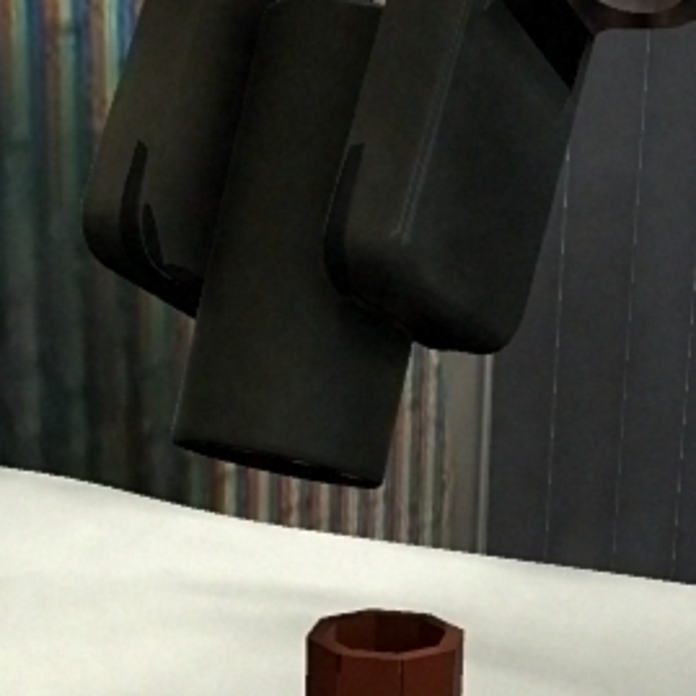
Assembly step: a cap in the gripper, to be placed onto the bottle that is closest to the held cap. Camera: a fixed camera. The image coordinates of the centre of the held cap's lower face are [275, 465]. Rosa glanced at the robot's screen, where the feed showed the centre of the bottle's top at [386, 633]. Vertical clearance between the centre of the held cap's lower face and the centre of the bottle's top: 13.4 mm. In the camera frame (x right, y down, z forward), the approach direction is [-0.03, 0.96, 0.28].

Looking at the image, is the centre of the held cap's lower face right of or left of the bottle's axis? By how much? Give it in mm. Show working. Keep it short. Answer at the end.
Bottom at [275, 465], bottle at [386, 633]
Gap along the axis ≈ 13.4 mm
Pushed straight on, it lands at [274, 629]
Its miss has a component of 111.5 px left
Scale that way ≈ 12.55 px/mm
Offset = 111.5 / 12.55 = 8.9 mm
Answer: left, 8.9 mm
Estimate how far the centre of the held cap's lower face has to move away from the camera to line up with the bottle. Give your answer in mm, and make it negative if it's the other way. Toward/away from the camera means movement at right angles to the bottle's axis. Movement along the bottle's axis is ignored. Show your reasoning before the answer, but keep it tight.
Bottom at [275, 465], bottle at [386, 633]
Gap along the axis ≈ 13.4 mm
Pushed straight on, it lands at [274, 629]
Its miss has a component of 2.4 px away from the camera
Scale that way ≈ 4.04 px/mm
Offset = 2.4 / 4.04 = 0.6 mm
Answer: -0.6
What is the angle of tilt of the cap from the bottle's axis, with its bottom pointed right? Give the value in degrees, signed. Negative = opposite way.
-11
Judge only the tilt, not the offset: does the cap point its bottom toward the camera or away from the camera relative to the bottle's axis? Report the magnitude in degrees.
toward, 19 degrees
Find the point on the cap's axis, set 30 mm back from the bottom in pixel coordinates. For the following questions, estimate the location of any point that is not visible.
[356, 92]
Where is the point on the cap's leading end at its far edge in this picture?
[272, 473]
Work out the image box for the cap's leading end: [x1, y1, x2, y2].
[169, 440, 381, 489]
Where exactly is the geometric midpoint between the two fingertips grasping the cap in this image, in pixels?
[301, 298]
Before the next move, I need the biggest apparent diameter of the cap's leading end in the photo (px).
217 px
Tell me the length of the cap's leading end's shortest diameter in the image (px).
18 px
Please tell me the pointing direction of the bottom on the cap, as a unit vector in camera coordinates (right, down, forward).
[-0.21, 0.98, -0.04]
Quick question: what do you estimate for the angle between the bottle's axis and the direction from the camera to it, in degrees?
71 degrees
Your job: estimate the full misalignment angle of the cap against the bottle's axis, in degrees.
22 degrees
